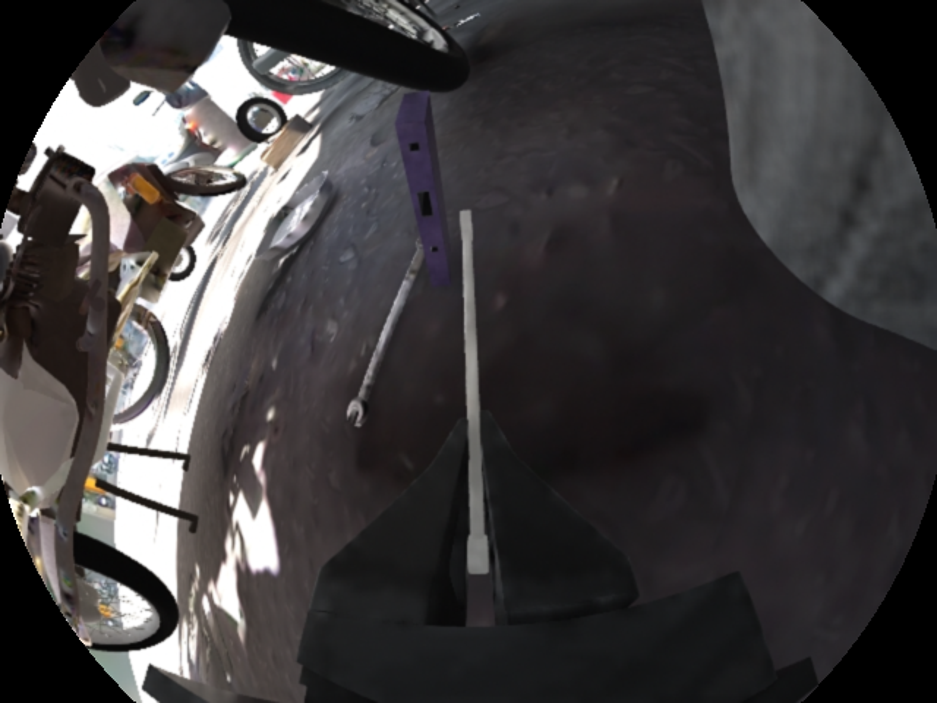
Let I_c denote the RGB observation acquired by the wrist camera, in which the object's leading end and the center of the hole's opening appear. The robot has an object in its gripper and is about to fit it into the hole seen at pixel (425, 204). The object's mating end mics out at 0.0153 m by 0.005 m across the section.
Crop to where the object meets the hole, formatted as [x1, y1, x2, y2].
[380, 140, 550, 310]
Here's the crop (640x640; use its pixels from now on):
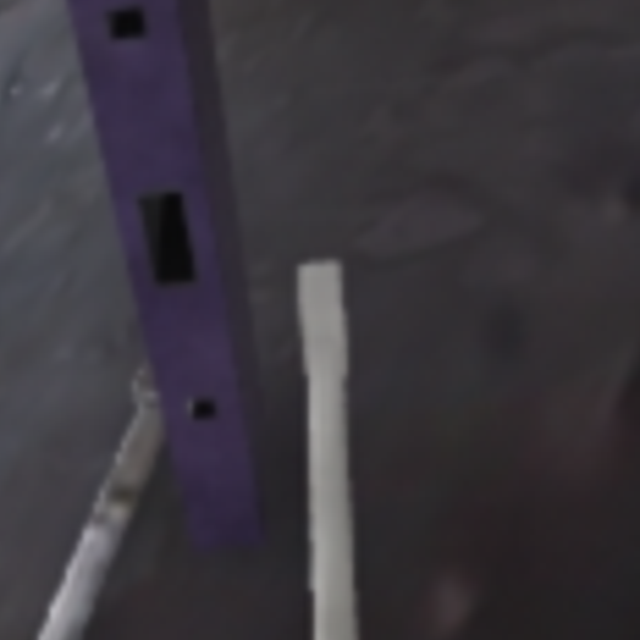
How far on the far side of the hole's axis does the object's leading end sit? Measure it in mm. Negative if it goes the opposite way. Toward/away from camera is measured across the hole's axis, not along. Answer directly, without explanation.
3.3
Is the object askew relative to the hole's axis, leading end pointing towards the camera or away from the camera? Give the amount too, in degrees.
away, 2°
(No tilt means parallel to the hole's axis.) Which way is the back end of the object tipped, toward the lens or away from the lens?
Toward the lens
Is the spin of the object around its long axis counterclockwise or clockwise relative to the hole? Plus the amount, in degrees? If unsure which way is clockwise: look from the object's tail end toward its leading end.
counterclockwise, 2°
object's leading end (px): (322, 284)
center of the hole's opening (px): (168, 240)
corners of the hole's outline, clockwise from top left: (137, 197), (181, 192), (196, 280), (156, 284)
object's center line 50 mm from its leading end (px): (333, 577)
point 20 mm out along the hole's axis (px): (161, 340)
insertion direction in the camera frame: [-0.04, -0.90, 0.43]
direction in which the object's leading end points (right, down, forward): [-0.03, -0.89, 0.46]
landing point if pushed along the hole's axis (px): (320, 257)
